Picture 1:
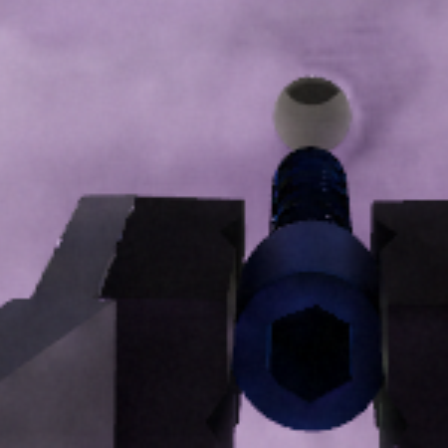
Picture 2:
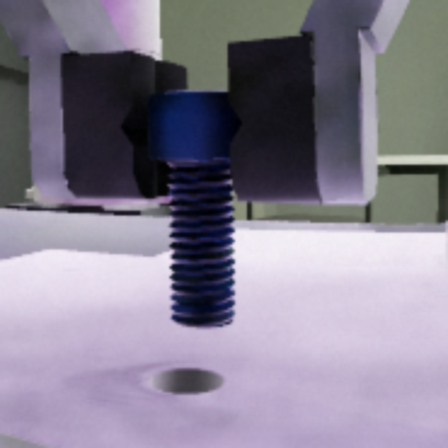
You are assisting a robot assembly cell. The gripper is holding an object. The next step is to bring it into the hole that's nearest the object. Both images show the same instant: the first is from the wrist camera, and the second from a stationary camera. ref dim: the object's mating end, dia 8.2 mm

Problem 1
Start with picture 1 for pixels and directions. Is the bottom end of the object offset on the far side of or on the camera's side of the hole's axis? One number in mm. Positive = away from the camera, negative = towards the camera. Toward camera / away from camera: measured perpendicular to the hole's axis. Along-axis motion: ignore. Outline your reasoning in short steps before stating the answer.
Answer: Picture 1: leading end at x=309, y=181, hole at x=312, y=115
Picture 2: leading end at x=202, y=320, hole at x=186, y=379
Let g be the gap along the axis, d the offset away from picture 1's camera, and s the offset to the right in picture 1
s ≈ -0.3 mm
In picture 1 it looks 6.6 mm out along the axis: 0.4 g + 0.92 d = 6.6
In picture 2 it looks 7.5 mm out along the axis: 0.94 g + 0.32 d + 0.12 s = 7.5
Solving: g = 6.5 mm, d = 4.3 mm
=> +4.3

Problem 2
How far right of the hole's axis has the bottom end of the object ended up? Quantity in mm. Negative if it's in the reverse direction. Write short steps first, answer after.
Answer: Leading end at x=309, y=181, hole at x=312, y=115
Gap along the axis ≈ 6.5 mm
Pushed straight in, it lands at x=309, y=153
Its miss has a component of 2.8 px left
Scale that way ≈ 8.52 px/mm
Offset = 2.8 / 8.52 = 0.3 mm
=> -0.3

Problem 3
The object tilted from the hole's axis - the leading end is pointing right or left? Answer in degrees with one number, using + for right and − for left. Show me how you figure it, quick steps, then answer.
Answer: Leading end at x=309, y=181
20 mm back along its center line: x=308, y=295
If it were straight, that would be at x=310, y=298
The difference has a component of 1.7 px left
At about 11.48 px/mm, that's 1.7 / 11.48 = 0.1 mm
Its back end leans asin(0.1 / 20) = 0° that way
=> 0

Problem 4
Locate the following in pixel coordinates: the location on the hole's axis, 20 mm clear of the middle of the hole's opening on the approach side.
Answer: x=313, y=207

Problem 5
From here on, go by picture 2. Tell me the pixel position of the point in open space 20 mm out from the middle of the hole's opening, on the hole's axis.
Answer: x=188, y=217

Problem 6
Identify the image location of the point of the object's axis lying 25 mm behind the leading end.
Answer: x=202, y=118

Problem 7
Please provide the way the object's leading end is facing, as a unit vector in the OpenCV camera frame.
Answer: [0.01, 1.00, -0.01]

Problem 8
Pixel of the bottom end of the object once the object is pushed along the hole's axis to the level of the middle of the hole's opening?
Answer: x=201, y=369
